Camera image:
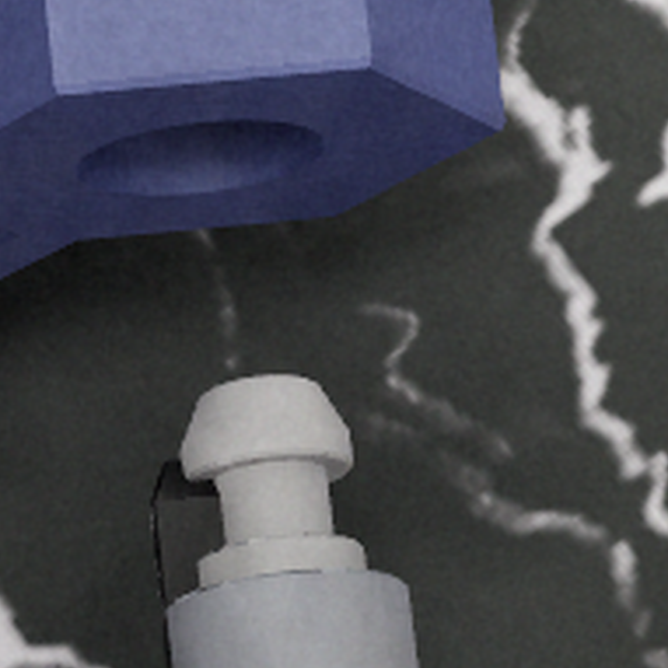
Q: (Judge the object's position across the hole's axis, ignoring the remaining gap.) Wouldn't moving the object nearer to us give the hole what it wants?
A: No

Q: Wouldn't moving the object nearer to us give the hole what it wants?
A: No

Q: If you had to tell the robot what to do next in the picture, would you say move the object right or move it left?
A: I'd say move it left.

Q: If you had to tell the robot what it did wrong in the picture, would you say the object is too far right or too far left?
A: I'd say it's too far right.
